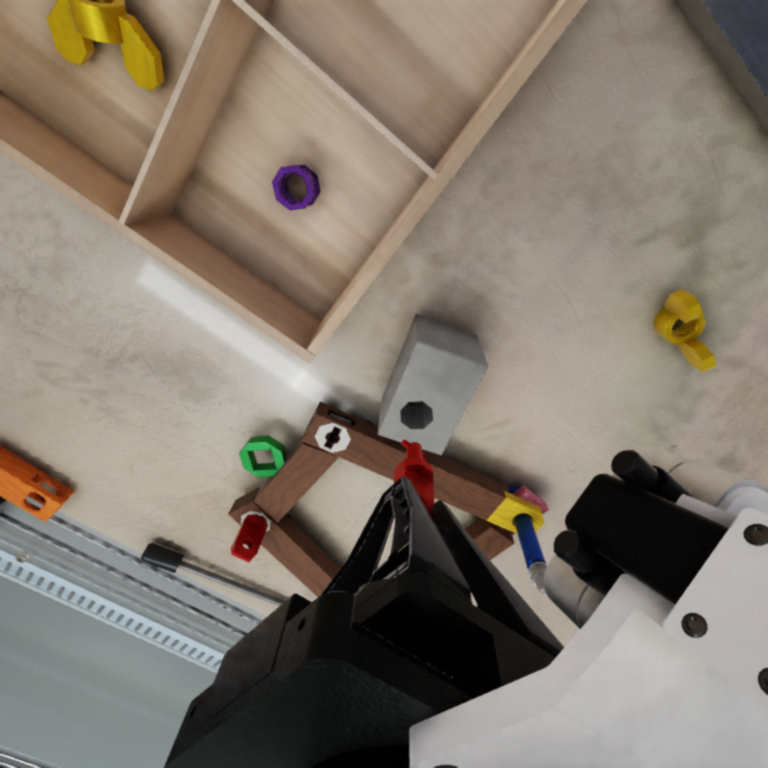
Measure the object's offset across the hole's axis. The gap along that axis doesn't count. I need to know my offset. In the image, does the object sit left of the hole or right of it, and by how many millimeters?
Left of it, 1.6 mm
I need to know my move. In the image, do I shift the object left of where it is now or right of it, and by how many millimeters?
Right of it, 1.6 mm
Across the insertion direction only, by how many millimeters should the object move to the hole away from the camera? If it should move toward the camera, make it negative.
+1.7 mm
